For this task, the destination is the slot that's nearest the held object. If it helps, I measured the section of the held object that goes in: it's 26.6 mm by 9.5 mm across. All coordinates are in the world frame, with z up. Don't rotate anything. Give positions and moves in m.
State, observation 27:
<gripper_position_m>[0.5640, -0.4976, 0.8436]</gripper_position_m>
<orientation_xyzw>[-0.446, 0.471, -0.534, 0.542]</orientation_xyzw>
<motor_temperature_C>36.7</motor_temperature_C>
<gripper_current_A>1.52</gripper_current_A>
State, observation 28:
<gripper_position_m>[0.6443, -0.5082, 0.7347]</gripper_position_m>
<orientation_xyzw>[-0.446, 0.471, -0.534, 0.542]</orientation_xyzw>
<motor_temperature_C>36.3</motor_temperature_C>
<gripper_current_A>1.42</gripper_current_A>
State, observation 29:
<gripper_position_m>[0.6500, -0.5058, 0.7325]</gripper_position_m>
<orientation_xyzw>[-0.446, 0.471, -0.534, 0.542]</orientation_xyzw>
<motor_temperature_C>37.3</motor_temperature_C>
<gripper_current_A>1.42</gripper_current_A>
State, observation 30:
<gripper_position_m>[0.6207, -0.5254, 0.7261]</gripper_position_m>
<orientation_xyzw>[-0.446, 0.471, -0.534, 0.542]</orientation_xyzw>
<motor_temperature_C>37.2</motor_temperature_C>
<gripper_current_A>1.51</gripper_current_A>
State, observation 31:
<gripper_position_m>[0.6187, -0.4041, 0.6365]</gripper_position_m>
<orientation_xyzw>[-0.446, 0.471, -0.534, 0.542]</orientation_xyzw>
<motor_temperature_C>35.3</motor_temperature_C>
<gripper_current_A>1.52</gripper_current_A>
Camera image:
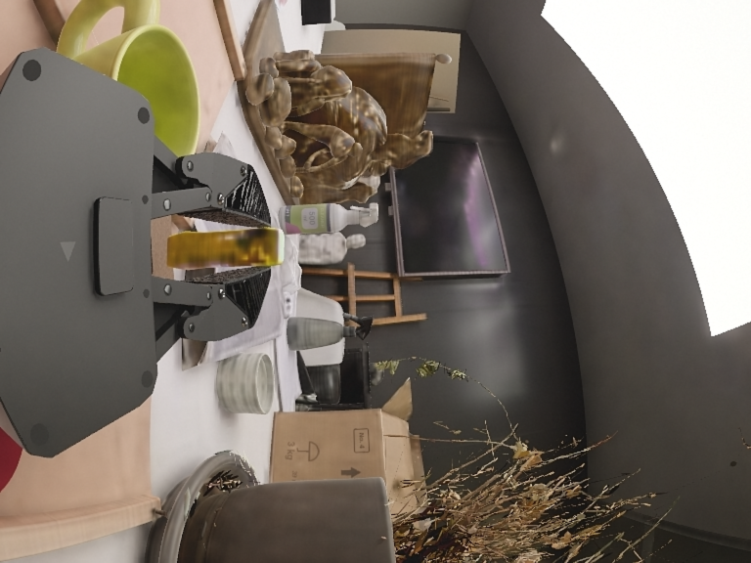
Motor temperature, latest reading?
35.3 C

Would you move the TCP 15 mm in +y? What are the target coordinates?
[0.6187, -0.3891, 0.6365]
